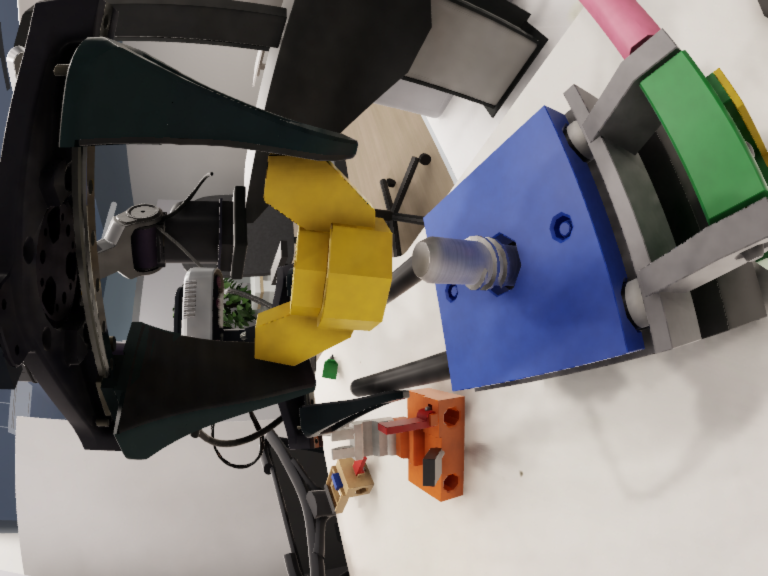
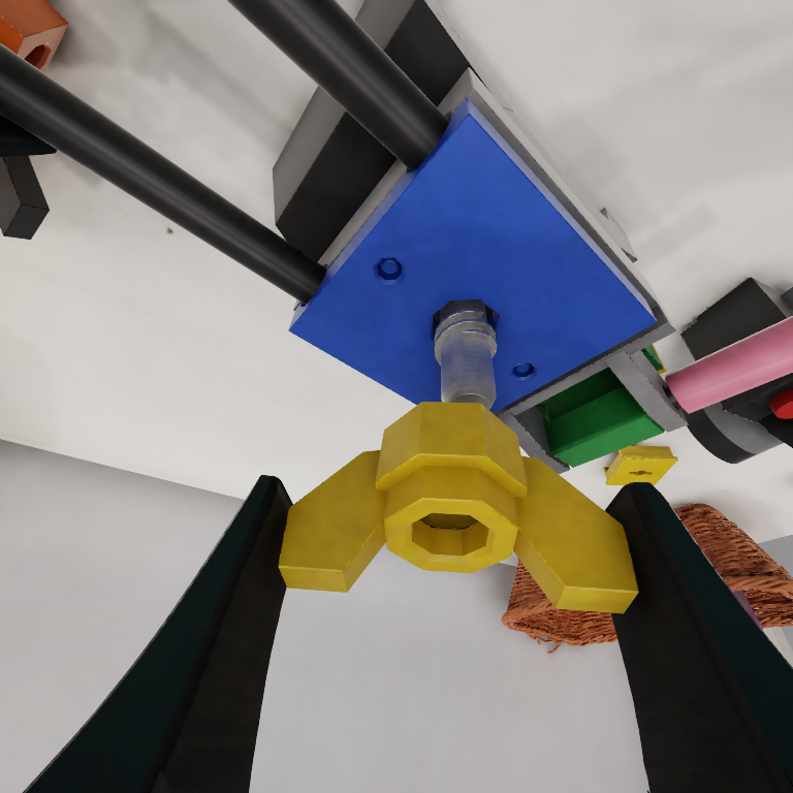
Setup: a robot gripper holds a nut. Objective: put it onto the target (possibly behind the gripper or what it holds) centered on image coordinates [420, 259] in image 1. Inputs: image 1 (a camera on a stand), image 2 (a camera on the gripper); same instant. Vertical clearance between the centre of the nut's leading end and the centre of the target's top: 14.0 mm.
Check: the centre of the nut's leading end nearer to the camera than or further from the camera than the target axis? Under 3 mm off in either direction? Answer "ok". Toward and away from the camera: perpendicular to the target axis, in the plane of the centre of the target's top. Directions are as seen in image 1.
ok
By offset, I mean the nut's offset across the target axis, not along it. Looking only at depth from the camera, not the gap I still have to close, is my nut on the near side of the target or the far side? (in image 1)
It's on the far side.
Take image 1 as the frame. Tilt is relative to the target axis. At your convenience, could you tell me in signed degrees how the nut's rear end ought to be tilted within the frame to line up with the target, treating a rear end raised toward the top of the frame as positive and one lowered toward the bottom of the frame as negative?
-3°
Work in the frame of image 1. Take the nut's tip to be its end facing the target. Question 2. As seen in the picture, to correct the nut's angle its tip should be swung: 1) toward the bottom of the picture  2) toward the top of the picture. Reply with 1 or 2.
2
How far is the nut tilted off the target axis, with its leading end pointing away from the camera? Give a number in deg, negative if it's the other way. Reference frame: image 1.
-11
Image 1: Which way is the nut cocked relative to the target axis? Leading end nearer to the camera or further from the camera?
nearer
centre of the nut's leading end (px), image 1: [378, 275]
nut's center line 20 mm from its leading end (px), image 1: [316, 268]
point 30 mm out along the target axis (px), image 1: [333, 253]
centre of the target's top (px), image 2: [469, 407]
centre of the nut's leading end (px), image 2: [448, 449]
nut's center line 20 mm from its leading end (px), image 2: [448, 512]
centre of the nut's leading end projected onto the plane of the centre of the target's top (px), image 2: [447, 408]
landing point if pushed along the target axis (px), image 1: [415, 276]
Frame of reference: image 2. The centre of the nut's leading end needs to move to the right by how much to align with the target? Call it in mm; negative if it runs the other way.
6.3
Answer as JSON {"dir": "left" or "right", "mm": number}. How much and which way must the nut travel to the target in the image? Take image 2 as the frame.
{"dir": "right", "mm": 6.3}
